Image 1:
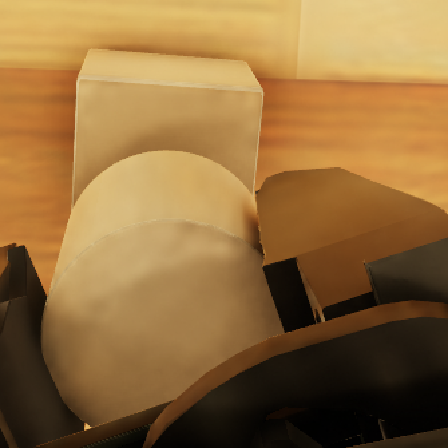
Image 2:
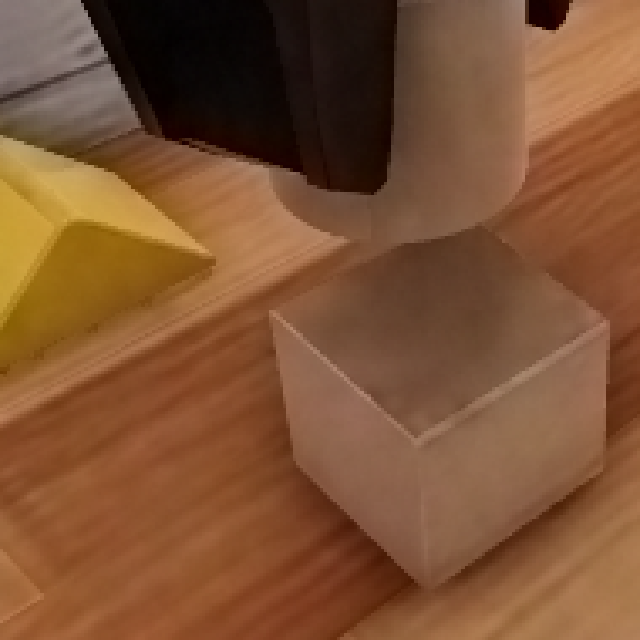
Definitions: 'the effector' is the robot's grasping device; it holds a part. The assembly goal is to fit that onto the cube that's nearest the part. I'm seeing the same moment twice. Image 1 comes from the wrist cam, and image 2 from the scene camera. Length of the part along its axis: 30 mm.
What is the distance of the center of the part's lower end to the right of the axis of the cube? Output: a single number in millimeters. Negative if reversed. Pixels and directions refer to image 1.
-0.5
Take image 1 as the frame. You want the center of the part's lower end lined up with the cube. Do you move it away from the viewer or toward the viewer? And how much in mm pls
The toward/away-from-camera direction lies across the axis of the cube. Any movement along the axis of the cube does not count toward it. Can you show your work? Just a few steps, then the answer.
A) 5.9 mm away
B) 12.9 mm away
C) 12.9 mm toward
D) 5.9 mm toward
Image 1: leading end at (166, 246), cube at (165, 171)
Image 2: leading end at (401, 165), cube at (441, 312)
Let g be the gap along the axis, d the offset away from image 1's camera, and s the offset to the right in image 1
s ≈ -0.5 mm
In image 1 it looks 10.9 mm out along the axis: 0.27 g + 0.96 d + 0.01 s = 10.9
In image 2 it looks 17.4 mm out along the axis: 0.73 g + 0.5 d - 0.46 s = 17.4
Solving: g = 19.5 mm, d = 5.9 mm
=> D
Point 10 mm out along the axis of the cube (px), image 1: (166, 189)
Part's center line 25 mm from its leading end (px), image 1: (169, 321)
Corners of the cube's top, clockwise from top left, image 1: (75, 74), (266, 89), (248, 260), (68, 251)
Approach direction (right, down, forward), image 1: [-0.11, -0.29, 0.95]
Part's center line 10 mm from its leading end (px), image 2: (395, 93)
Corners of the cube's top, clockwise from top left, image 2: (264, 306), (463, 206), (613, 319), (414, 441)
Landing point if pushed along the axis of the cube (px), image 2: (410, 289)
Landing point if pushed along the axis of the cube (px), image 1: (164, 205)
